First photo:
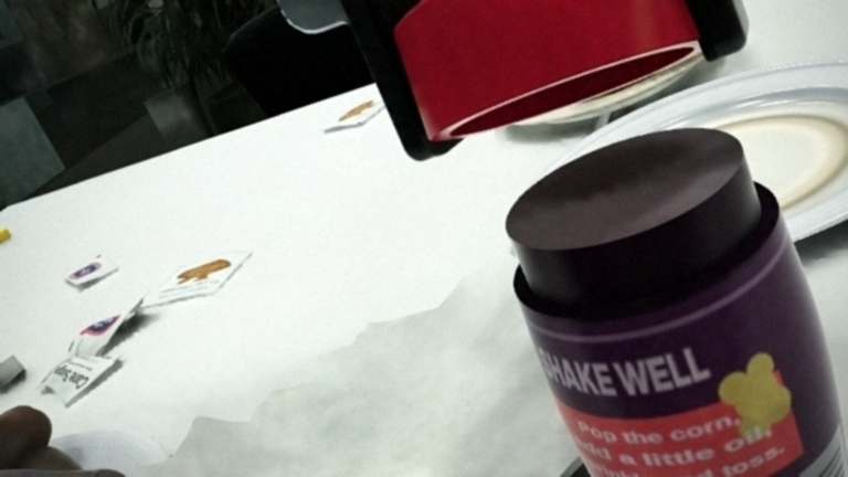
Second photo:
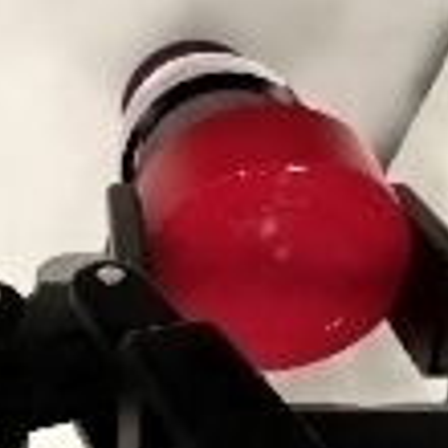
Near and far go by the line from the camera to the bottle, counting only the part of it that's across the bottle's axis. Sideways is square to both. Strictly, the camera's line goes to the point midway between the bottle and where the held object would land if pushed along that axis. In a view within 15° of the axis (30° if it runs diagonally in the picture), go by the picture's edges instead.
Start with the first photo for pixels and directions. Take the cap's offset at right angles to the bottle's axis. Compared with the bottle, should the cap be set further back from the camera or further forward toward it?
Further forward
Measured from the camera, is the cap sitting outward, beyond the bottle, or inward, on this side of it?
Outward
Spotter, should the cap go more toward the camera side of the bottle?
Yes
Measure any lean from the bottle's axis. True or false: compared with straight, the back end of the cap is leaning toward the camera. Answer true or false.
false
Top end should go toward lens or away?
toward
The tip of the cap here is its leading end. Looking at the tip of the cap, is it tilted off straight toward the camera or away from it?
Toward
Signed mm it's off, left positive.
2.6 mm
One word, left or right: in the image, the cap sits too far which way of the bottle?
left
